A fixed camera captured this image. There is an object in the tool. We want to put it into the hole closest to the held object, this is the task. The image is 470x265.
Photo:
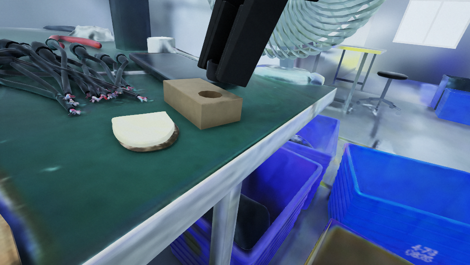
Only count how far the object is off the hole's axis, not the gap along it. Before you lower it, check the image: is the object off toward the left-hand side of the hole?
No
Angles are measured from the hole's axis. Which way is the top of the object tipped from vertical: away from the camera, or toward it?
toward
